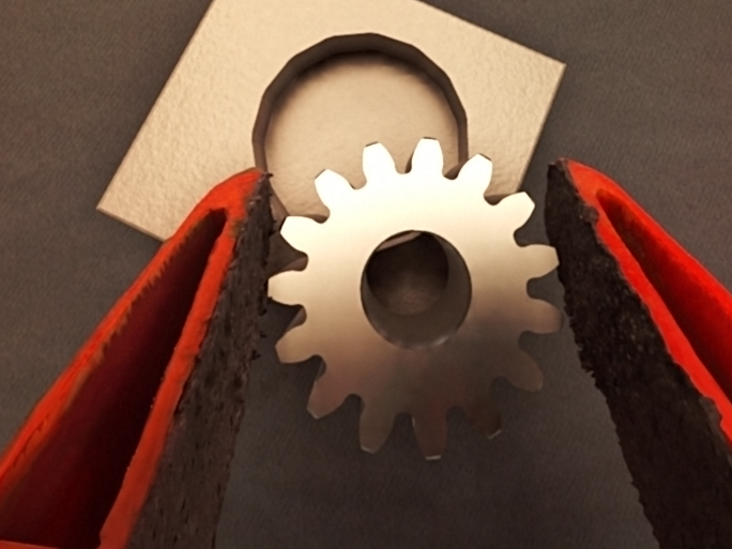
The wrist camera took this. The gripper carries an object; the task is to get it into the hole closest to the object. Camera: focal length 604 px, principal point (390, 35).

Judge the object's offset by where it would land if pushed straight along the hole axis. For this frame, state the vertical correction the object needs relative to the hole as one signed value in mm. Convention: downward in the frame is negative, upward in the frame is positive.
+24.4 mm
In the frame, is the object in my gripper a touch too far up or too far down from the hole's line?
down
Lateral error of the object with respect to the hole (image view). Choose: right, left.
Right
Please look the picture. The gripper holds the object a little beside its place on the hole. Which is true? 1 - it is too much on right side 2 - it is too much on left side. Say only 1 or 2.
1
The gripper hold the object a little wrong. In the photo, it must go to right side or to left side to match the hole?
Left side
